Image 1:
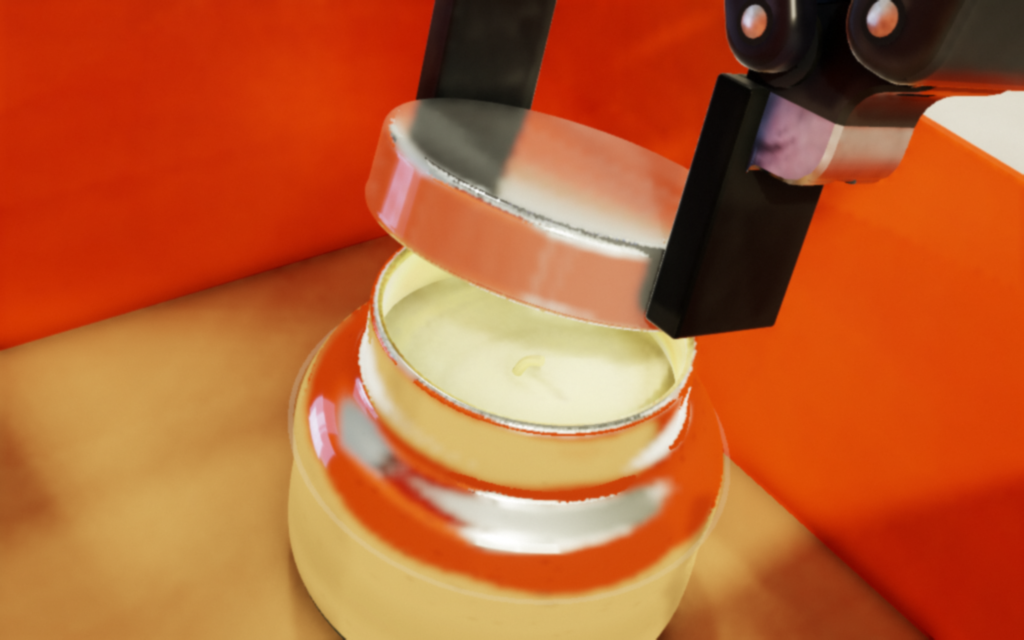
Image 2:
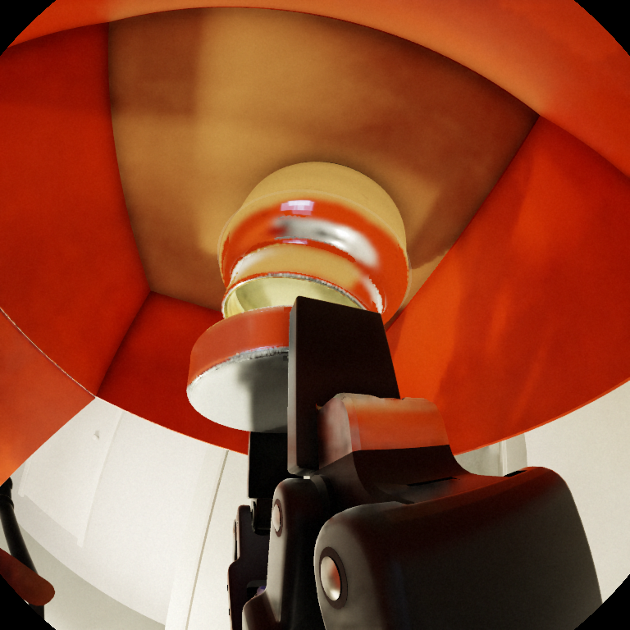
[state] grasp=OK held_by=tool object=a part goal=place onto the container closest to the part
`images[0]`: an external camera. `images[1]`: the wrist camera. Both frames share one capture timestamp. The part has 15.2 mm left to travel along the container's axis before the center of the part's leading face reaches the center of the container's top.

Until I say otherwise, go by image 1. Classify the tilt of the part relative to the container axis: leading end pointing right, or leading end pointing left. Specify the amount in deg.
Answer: 6° left

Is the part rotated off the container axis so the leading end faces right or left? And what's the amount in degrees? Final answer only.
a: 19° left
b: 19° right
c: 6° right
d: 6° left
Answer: d

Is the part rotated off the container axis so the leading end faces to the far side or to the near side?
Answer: Near side
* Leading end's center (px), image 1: (548, 241)
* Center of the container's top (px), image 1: (537, 312)
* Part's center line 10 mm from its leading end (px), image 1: (567, 186)
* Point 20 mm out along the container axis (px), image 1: (558, 219)
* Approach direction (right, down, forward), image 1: [-0.16, 0.77, 0.62]
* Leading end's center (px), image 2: (287, 368)
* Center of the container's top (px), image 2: (296, 332)
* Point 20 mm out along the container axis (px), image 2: (284, 382)
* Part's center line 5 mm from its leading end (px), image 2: (287, 381)
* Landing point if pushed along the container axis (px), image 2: (296, 331)
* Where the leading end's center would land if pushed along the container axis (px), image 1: (533, 310)

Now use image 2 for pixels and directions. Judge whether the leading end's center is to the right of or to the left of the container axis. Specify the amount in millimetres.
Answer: 0.3 mm left
